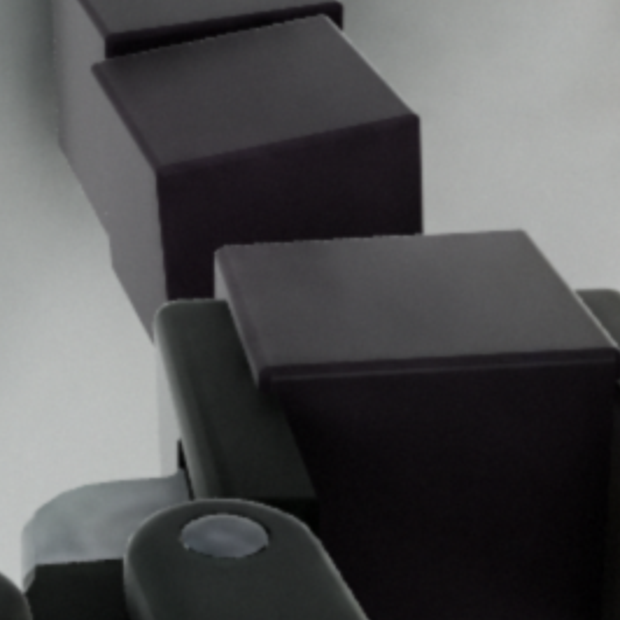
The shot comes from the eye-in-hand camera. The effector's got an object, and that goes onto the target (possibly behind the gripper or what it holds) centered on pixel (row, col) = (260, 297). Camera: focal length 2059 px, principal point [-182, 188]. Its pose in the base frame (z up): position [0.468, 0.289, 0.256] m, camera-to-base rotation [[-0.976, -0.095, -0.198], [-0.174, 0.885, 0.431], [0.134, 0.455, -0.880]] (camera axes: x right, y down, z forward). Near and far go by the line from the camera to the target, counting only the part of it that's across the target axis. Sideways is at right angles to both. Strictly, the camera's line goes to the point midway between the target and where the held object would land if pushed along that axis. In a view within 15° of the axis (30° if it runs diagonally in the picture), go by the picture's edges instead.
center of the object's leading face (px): [368, 376]
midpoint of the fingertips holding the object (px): [380, 403]
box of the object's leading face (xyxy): [212, 225, 528, 519]
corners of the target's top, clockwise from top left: [155, 170], [425, 113], [430, 344], [177, 398]
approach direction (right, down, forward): [-0.13, -0.46, 0.88]
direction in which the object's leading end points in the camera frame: [0.05, -0.33, 0.94]
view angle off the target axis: 36°
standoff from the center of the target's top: 25.1 mm
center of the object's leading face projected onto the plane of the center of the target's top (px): [270, 234]
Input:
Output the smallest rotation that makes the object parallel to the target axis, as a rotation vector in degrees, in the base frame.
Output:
[-6, -12, 0]
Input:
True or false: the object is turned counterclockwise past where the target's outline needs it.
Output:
False
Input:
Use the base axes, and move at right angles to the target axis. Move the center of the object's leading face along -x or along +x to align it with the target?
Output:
-x
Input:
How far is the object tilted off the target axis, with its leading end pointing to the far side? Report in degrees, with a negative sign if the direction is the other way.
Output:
13
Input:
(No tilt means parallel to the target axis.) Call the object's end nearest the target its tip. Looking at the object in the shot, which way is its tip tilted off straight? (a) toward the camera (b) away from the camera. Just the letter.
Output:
b
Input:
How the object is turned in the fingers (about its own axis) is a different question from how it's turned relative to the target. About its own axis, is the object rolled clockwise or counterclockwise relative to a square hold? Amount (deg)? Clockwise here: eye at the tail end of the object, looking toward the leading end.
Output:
counterclockwise, 1°
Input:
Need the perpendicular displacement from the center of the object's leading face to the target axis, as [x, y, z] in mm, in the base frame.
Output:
[-3.5, 2.4, 0.0]
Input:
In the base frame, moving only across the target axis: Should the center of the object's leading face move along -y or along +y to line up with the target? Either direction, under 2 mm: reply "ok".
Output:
+y
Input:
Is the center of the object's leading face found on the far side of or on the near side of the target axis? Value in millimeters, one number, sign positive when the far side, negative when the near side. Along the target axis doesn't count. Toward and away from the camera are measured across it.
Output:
-4.2
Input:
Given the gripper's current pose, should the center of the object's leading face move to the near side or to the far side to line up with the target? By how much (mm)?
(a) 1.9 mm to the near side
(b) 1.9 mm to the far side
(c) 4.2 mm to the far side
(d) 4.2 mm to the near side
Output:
c
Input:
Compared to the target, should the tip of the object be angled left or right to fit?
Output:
Left.
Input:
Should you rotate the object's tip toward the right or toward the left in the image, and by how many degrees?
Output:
Toward the left, 4°
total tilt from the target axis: 13°
